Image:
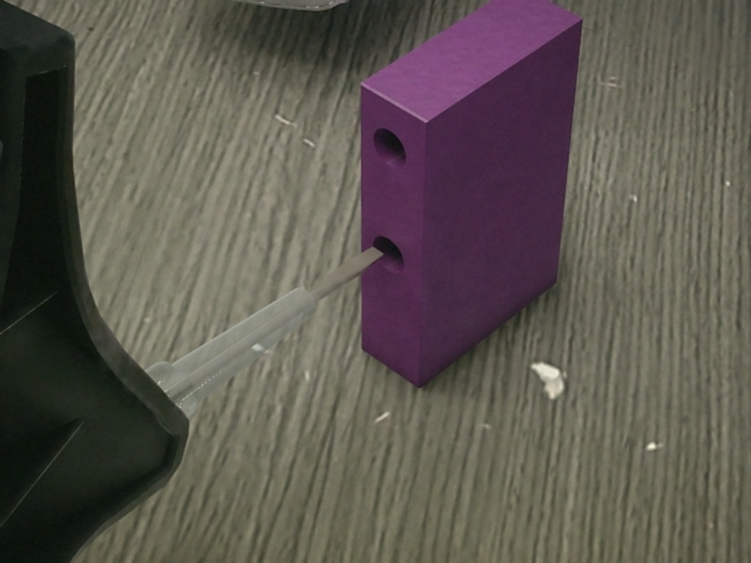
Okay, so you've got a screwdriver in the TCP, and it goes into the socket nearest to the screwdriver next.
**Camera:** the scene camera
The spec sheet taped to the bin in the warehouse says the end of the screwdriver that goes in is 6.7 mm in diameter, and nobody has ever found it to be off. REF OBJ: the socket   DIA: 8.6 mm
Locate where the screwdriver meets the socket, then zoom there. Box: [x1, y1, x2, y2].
[270, 210, 430, 370]
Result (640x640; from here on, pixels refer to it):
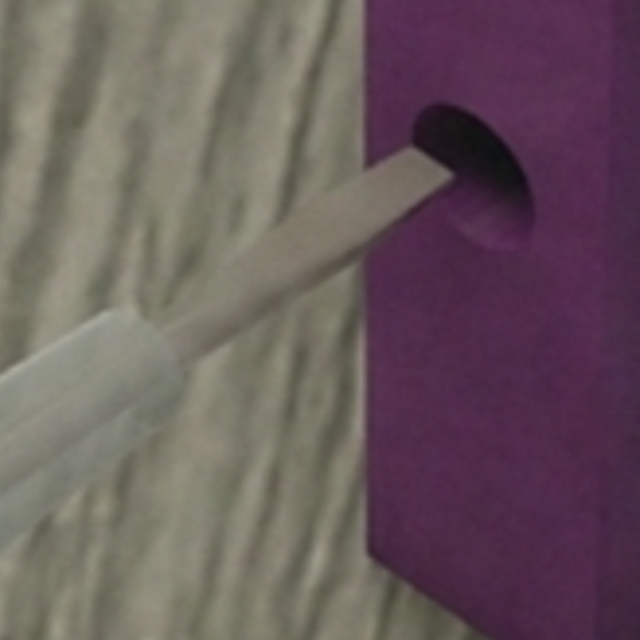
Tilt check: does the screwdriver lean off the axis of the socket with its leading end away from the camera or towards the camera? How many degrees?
away, 10 deg
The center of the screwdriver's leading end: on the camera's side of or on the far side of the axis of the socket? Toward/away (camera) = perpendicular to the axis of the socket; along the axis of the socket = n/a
camera's side
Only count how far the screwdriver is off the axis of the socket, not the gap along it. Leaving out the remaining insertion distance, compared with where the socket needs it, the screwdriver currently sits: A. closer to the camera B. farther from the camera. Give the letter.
A
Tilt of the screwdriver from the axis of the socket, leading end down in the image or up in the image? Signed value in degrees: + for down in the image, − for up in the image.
1
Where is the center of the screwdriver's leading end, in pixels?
(432, 164)
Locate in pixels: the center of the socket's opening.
(473, 177)
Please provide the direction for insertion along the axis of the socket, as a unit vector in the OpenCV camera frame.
[0.69, -0.50, 0.53]
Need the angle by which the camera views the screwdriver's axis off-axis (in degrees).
47 deg
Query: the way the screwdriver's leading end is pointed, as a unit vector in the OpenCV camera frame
[0.61, -0.43, 0.67]
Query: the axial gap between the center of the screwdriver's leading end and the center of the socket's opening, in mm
2.1 mm
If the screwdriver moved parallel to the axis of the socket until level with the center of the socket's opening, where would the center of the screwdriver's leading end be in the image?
(461, 143)
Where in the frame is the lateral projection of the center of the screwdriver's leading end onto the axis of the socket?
(444, 198)
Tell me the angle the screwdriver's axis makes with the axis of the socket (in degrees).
10 deg
